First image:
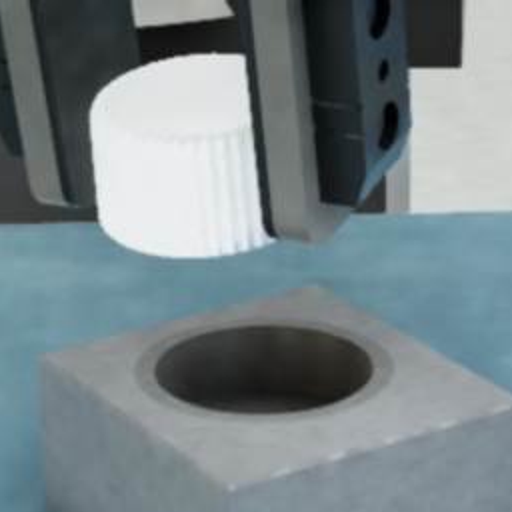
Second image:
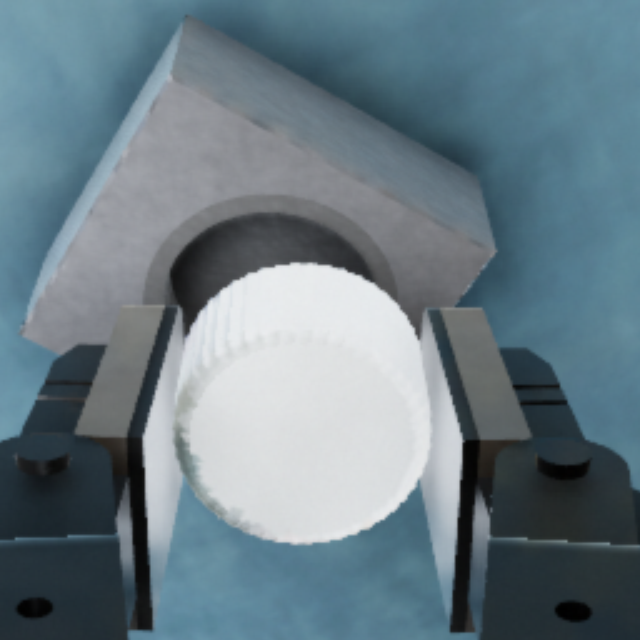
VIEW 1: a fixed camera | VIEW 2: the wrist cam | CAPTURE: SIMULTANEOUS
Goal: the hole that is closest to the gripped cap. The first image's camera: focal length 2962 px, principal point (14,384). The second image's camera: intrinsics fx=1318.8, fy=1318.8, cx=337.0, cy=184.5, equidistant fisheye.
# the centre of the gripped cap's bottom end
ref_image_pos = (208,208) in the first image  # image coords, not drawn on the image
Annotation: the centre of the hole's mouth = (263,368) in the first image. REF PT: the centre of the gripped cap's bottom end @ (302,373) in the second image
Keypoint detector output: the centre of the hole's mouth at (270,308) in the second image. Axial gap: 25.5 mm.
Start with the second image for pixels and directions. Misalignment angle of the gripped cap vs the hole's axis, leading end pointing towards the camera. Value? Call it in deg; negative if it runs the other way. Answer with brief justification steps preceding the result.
If it were straight, the gripped cap would be seen about 34° from end-on
It's seen about 28° from end-on
Its rear end leans 34 - 28 = 6° closer to the camera, so its leading end points farther from the camera
Answer: -6

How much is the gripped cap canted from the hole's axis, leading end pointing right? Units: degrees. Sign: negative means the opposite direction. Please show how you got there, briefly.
Leading end at (302,373)
10 mm back along its center line: (301,413)
If it were straight, that would be at (301,421)
The difference has a component of 0.3 px right
At about 8.62 px/mm, that's 0.3 / 8.62 = 0.0 mm
Its rear end leans asin(0.0 / 10) = 0° that way
Answer: 0

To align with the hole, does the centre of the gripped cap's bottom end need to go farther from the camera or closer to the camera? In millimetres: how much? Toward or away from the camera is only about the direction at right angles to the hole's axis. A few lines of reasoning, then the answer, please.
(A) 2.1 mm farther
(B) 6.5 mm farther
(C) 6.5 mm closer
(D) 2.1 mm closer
The second image: leading end at (302,373), hole at (270,308)
The first image: leading end at (208,208), hole at (263,368)
Let g be the gap along the axis, d the offset away from the second image's camera, and s the offset to the right in the second image
s ≈ 4.5 mm
In the second image it looks 7.7 mm out along the axis: 0.52 g + 0.85 d - 0.02 s = 7.7
In the first image it looks 21.9 mm out along the axis: 0.91 g + 0.35 d + 0.2 s = 21.9
Solving: g = 25.6 mm, d = -6.5 mm
Answer: B

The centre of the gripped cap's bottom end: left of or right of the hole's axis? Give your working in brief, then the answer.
Leading end at (302,373), hole at (270,308)
Gap along the axis ≈ 25.5 mm
Pushed straight in, it lands at (303,269)
Its miss has a component of 31.8 px right
Scale that way ≈ 7.12 px/mm
Offset = 31.8 / 7.12 = 4.5 mm
Answer: Right
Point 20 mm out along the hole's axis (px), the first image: (261,235)
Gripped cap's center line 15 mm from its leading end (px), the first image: (198,107)
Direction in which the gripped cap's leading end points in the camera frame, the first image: [0.12, 0.86, 0.49]
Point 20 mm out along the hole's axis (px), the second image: (265,389)
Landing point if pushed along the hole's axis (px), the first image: (212,379)
